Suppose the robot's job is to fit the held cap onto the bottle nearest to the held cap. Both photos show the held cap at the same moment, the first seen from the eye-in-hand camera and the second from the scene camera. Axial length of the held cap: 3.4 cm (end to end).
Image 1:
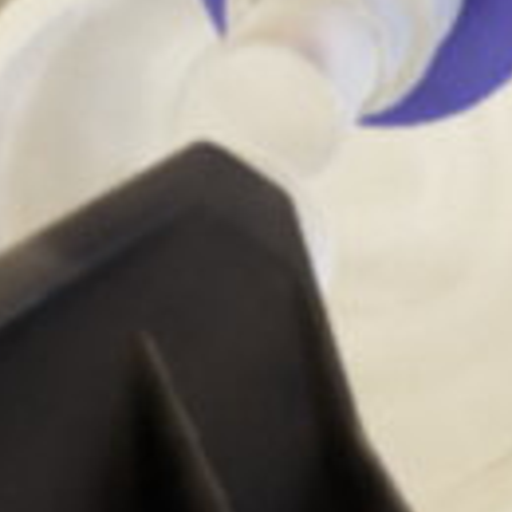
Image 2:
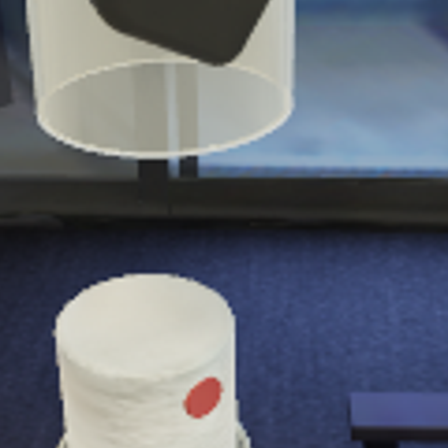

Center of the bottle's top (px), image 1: [266, 118]
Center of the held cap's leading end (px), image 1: [226, 237]
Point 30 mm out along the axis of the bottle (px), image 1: [182, 250]
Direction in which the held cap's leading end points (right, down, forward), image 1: [0.31, -0.41, 0.86]
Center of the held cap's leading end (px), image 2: [164, 104]
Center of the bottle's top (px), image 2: [144, 318]
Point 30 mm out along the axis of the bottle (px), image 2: [121, 18]
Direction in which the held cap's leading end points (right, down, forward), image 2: [0.04, 0.87, 0.50]
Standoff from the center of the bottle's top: 21.6 mm
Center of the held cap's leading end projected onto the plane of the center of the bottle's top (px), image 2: [176, 308]
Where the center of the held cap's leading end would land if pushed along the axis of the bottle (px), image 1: [282, 144]
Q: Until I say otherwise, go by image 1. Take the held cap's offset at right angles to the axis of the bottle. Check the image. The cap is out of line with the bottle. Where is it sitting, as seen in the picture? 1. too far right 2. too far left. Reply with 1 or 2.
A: 1
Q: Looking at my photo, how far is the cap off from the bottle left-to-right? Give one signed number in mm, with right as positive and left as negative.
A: +1.8 mm
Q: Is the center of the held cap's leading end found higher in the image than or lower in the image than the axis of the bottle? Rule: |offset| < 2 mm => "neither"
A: Lower
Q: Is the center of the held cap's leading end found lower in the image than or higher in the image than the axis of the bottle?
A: Lower
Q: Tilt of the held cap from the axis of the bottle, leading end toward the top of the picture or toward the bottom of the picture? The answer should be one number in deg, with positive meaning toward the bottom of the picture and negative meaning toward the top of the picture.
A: -0.7
